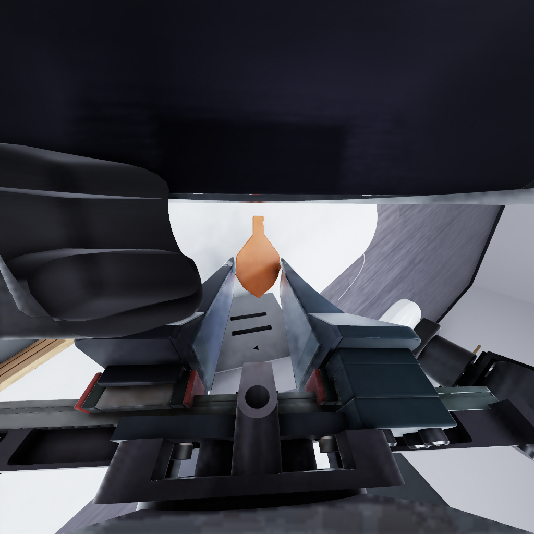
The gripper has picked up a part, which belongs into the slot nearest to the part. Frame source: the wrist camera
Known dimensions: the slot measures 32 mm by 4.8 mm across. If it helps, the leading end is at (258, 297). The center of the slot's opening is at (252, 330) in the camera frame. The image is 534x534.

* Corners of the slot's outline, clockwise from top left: (231, 331), (270, 325), (272, 329), (231, 336)
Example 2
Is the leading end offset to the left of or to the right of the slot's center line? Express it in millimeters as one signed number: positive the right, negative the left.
4.6
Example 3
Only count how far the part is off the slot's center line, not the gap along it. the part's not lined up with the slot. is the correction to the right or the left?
to the left
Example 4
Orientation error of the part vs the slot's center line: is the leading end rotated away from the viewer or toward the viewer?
Toward
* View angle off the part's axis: 69°
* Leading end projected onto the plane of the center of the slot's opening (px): (258, 328)
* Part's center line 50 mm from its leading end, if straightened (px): (258, 228)
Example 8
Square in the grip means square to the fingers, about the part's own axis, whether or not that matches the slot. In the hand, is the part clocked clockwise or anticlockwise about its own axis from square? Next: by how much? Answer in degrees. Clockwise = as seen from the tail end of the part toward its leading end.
Anticlockwise, 12°
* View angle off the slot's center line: 46°
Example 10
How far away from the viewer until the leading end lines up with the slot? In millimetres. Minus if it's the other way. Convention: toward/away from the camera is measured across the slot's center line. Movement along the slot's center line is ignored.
-1.6
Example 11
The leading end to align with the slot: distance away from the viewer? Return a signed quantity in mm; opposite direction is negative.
-1.6
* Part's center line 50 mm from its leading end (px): (258, 227)
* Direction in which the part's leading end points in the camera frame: [-0.01, 0.98, 0.19]
